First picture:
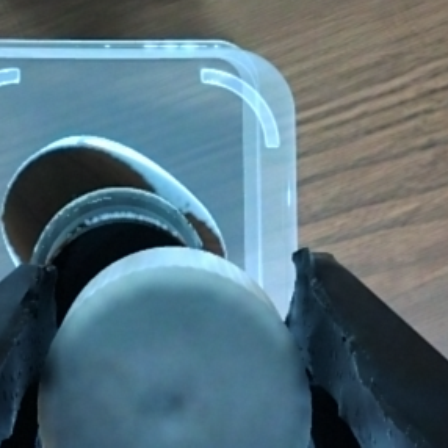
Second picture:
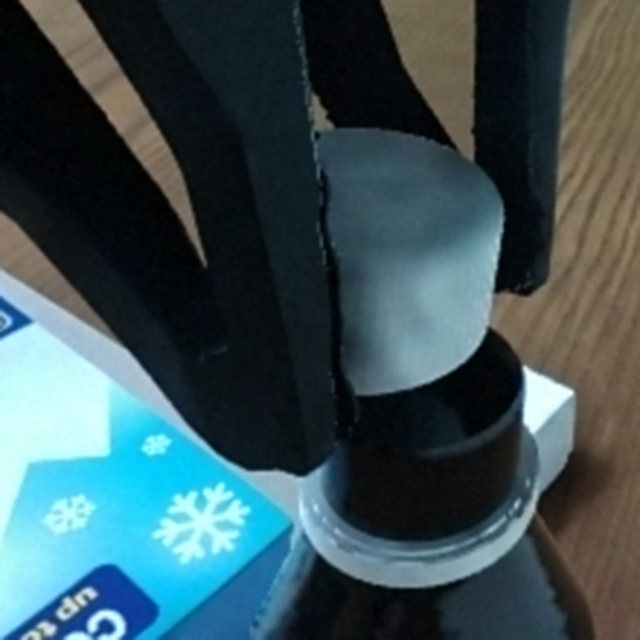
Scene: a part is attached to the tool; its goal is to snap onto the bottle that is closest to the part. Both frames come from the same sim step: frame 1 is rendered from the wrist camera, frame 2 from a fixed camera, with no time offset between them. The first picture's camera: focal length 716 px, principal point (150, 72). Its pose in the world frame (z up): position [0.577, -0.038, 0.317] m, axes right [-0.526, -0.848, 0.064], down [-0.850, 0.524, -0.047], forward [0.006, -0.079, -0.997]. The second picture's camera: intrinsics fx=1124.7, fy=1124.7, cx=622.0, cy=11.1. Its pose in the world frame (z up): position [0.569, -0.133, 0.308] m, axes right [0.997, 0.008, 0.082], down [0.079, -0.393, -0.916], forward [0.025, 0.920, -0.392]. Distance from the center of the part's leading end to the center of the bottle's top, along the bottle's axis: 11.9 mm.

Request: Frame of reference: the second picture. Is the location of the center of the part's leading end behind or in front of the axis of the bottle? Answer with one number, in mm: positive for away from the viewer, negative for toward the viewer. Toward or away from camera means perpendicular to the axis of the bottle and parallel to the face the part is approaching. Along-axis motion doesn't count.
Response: -1.4
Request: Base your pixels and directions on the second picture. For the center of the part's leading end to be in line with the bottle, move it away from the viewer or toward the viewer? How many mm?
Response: away, 1.4 mm
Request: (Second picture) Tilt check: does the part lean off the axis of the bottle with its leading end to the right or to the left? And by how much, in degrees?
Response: left, 6 degrees
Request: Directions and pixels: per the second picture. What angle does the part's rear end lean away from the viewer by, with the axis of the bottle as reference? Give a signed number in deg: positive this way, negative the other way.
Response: 1
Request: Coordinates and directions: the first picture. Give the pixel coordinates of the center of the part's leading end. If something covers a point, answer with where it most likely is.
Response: (173, 367)
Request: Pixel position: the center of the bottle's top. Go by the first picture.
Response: (122, 305)
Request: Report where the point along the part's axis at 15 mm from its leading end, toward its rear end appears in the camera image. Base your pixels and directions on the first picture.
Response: (173, 409)
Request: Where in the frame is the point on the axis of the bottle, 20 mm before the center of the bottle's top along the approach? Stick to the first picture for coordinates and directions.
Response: (126, 353)
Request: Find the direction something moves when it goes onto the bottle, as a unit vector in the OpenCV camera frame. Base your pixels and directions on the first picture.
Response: [-0.06, 0.05, 1.00]
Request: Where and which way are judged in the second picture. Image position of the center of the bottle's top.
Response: (422, 374)
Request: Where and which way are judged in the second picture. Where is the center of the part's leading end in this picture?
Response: (356, 305)
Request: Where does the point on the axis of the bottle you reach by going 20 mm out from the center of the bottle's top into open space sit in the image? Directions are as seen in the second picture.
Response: (424, 235)
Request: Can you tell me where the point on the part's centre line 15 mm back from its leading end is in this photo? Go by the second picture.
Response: (370, 191)
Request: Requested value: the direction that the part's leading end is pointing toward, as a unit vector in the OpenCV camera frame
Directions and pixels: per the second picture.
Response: [-0.19, 0.92, 0.35]
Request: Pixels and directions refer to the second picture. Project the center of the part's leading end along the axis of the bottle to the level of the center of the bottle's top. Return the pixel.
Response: (357, 386)
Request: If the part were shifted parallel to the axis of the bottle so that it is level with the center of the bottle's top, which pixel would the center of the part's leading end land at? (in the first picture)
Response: (165, 337)
